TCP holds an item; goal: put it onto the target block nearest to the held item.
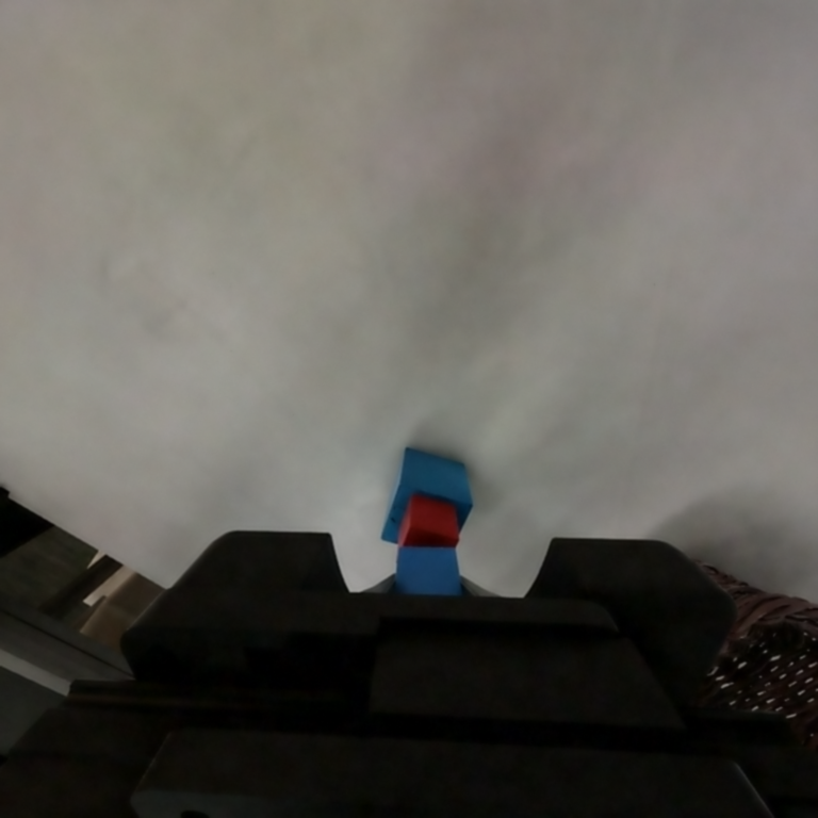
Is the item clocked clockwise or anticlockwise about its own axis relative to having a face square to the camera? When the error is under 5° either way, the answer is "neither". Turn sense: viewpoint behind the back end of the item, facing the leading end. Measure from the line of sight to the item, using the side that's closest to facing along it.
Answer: neither
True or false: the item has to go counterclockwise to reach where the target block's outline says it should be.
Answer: False.
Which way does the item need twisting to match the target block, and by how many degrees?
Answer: Clockwise, 18°
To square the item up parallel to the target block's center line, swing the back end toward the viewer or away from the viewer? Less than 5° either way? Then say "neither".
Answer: away
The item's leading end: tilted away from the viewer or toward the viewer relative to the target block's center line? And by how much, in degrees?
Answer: 6° away
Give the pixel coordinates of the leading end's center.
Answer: (426, 569)
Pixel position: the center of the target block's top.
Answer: (426, 552)
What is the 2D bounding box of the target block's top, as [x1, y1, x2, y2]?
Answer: [395, 525, 460, 577]
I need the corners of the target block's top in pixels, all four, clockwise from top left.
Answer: (409, 525), (460, 539), (442, 577), (395, 564)
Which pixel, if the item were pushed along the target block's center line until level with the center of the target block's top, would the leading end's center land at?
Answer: (426, 552)
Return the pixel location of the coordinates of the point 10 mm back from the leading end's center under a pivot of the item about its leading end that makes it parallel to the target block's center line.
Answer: (426, 587)
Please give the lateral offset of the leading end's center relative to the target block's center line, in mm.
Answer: 0
